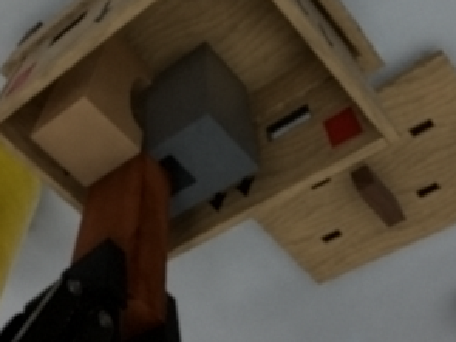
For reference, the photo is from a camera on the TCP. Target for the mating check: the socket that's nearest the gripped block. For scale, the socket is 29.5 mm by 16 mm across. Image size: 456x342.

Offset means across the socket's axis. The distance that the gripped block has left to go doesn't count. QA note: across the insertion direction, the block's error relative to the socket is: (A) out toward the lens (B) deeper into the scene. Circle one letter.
A
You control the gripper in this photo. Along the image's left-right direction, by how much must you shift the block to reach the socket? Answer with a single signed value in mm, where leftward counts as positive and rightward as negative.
-9 mm
